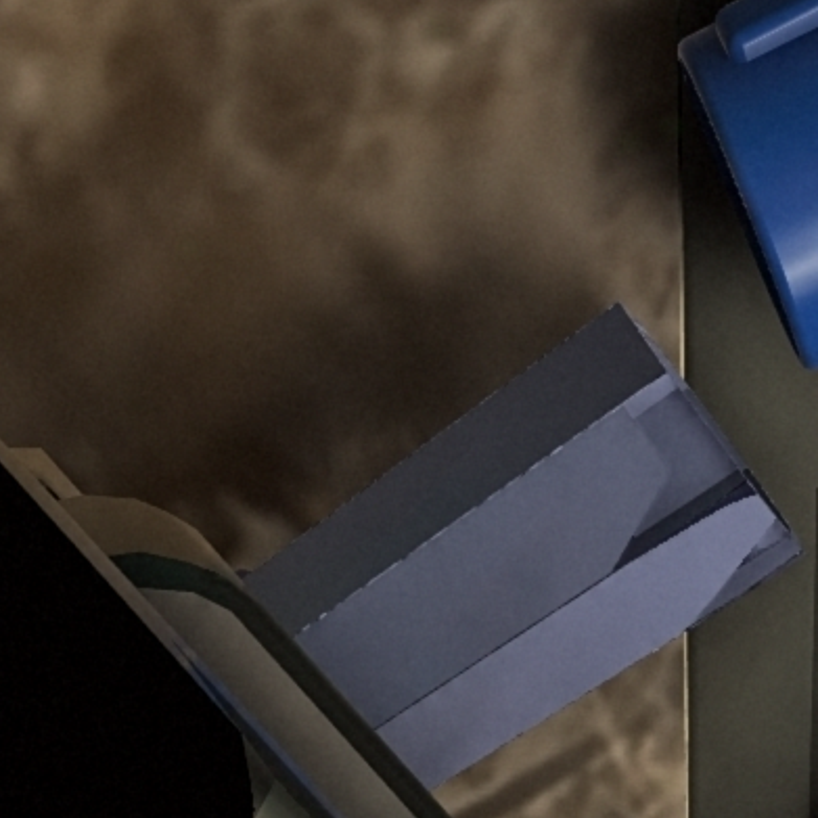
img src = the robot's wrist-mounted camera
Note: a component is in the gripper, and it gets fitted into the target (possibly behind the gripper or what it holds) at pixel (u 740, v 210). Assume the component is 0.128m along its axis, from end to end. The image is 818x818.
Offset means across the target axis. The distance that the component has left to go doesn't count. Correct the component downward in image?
No
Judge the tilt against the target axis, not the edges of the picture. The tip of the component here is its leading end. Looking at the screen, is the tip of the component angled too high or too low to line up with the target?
Too high
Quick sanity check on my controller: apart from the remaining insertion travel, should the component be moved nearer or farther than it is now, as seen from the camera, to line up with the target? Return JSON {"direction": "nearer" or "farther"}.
{"direction": "farther"}
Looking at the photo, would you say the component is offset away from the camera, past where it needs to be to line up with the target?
No
